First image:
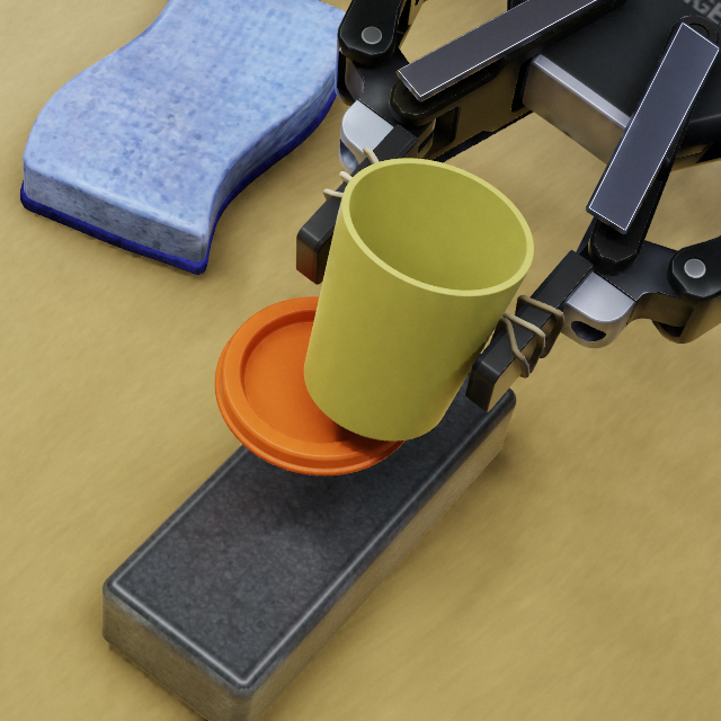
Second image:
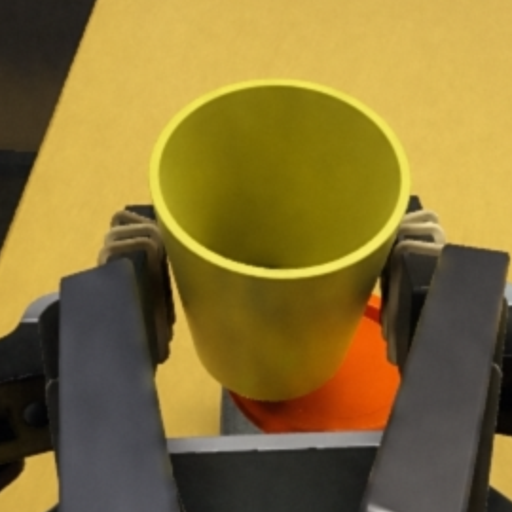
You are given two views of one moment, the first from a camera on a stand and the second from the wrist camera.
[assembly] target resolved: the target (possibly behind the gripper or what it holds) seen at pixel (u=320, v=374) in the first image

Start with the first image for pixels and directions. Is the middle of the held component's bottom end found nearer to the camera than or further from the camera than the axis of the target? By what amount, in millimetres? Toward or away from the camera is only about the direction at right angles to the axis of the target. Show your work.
The first image: bottom at (375, 386), target at (320, 374)
The second image: bottom at (271, 332), target at (331, 351)
Let g be the gap along the axis, d the offset away from the first image's camera, and s the offset to the right in the first image
s ≈ 13.7 mm
In the first image it looks -0.6 mm out along the axis: 0.57 g + 0.82 d - 0.02 s = -0.6
In the second image it looks 2.5 mm out along the axis: 0.69 g - 0.57 d - 0.45 s = 2.5
Solving: g = 7.8 mm, d = -5.8 mm
Answer: nearer, 5.8 mm

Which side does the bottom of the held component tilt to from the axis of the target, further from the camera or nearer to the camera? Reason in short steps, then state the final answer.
If it were straight, the held component would be seen about 35° from end-on
It's seen about 46° from end-on
Its back end leans 46 - 35 = 11° further from the camera, so its bottom points nearer to the camera
Answer: nearer

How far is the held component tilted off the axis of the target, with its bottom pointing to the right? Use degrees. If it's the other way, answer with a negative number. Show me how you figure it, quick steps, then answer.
Bottom at (375, 386)
50 mm back along its center line: (433, 236)
If it were straight, that would be at (402, 261)
The difference has a component of 27.3 px to the right
At about 4.47 px/mm, that's 27.3 / 4.47 = 6.1 mm
Its back end leans asin(6.1 / 50) = 7° that way, so its bottom points to the left
Answer: -7

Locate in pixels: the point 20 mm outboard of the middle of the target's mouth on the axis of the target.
(328, 327)

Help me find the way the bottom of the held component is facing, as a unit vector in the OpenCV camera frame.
[-0.26, 0.68, 0.68]

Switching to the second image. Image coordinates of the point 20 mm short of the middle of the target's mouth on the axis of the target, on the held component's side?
(340, 290)

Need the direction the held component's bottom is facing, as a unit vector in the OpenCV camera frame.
[-0.04, 0.49, 0.87]

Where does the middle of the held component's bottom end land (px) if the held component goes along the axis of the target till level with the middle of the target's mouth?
(270, 355)

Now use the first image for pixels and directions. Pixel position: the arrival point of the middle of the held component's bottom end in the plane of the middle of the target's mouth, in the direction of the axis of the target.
(371, 404)

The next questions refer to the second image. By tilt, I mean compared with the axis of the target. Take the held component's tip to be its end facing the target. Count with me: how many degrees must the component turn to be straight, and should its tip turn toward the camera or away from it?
13 degrees, toward the camera.

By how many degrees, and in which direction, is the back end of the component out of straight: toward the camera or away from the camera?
13°, toward the camera
